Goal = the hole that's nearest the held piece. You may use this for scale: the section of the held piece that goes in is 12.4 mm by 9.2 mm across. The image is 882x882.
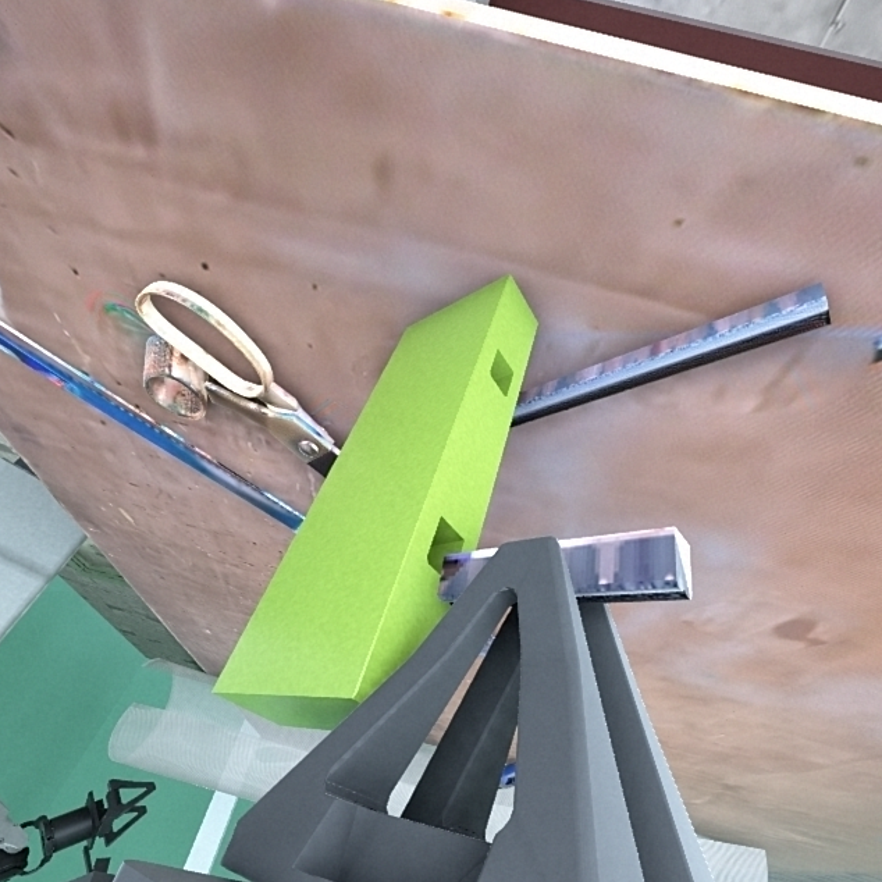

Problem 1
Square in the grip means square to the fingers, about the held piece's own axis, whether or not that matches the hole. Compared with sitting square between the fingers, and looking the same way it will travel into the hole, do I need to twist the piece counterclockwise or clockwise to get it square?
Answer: clockwise

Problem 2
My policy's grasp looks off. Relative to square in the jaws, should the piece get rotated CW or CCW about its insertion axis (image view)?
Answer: CW

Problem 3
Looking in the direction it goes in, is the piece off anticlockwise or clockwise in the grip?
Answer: anticlockwise

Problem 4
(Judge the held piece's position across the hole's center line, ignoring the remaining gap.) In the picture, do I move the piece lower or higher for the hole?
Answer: Move it higher in the picture.

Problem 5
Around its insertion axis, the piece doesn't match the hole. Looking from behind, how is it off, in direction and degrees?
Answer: Counter-clockwise by 11.7°

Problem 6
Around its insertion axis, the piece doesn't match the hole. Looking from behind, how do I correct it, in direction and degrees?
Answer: Clockwise by 11.7°
